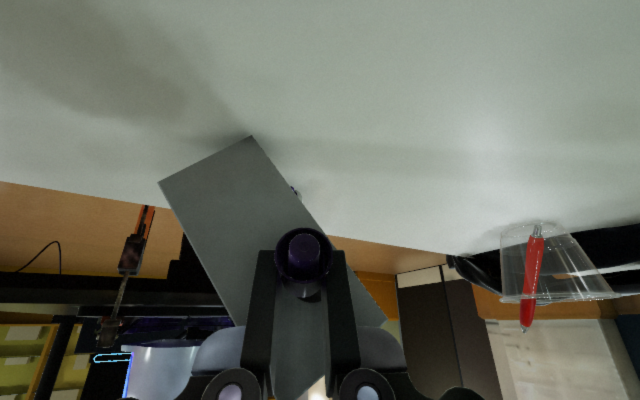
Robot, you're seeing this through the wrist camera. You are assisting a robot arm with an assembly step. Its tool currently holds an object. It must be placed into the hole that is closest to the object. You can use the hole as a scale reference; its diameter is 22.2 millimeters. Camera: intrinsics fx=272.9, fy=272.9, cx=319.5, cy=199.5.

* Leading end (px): (302, 276)
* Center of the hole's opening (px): (312, 276)
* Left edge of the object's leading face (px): (281, 275)
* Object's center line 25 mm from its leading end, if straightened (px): (303, 263)
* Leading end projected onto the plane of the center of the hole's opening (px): (302, 282)
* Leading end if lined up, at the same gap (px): (313, 269)
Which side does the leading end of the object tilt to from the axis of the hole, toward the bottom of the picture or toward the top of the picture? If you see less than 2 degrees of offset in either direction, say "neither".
Down
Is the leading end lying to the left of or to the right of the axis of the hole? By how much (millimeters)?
Left, 4.2 mm
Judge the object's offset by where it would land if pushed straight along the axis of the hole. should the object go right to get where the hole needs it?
yes
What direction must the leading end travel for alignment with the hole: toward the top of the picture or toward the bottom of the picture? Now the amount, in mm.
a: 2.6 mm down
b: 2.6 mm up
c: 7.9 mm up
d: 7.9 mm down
b
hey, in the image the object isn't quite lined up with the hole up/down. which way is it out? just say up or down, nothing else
down
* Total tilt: 7.9 degrees
